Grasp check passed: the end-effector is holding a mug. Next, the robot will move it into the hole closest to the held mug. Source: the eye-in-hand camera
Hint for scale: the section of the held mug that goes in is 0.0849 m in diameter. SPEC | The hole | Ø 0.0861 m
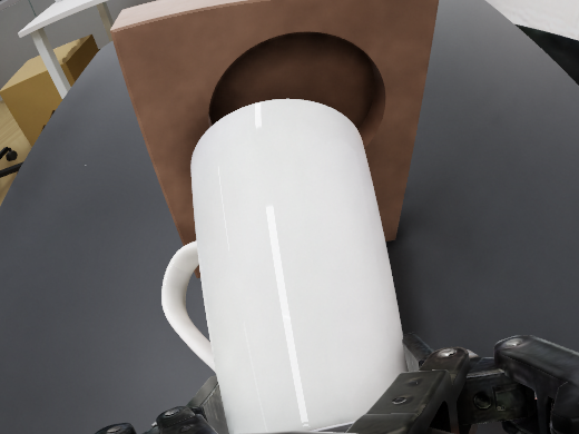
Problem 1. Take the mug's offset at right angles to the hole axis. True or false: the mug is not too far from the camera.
False
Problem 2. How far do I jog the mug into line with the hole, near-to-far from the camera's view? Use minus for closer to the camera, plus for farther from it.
-18.2 mm
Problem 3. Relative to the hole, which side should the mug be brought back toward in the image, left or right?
Right
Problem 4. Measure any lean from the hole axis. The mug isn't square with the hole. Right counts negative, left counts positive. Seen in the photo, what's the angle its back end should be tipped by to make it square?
-5°
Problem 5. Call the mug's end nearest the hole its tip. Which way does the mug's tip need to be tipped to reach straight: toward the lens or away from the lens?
Away from the lens, by 10°.
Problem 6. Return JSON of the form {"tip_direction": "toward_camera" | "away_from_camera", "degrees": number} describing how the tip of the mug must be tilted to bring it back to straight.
{"tip_direction": "away_from_camera", "degrees": 10}
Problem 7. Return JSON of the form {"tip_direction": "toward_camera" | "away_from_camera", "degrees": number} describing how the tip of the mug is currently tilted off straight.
{"tip_direction": "toward_camera", "degrees": 10}
